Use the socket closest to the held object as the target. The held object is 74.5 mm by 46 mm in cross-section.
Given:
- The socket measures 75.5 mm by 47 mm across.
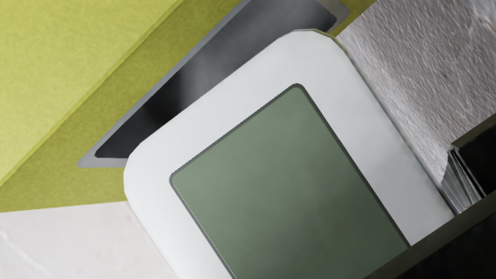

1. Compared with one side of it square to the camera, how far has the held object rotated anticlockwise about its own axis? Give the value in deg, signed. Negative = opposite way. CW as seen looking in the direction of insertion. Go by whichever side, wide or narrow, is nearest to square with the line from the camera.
14

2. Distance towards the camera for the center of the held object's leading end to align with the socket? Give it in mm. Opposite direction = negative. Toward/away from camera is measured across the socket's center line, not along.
0.8

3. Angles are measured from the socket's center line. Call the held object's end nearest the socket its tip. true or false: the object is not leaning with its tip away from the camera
true

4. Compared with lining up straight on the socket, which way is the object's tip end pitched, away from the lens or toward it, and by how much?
Toward the lens, 4°

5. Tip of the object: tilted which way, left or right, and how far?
2° to the right

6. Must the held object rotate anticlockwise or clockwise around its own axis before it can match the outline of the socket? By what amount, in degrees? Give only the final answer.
7° anticlockwise

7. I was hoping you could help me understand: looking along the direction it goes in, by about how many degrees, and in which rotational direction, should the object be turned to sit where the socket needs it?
7° counterclockwise

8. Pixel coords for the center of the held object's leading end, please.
(235,101)

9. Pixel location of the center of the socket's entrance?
(223,83)

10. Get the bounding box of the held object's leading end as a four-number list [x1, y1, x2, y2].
[120, 22, 329, 158]

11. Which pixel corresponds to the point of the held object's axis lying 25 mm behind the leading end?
(280,168)

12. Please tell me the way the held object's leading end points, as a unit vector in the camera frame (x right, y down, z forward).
[-0.56, -0.83, 0.01]

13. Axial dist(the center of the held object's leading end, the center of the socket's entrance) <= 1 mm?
no

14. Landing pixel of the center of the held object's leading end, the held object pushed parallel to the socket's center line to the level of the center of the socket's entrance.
(224,84)
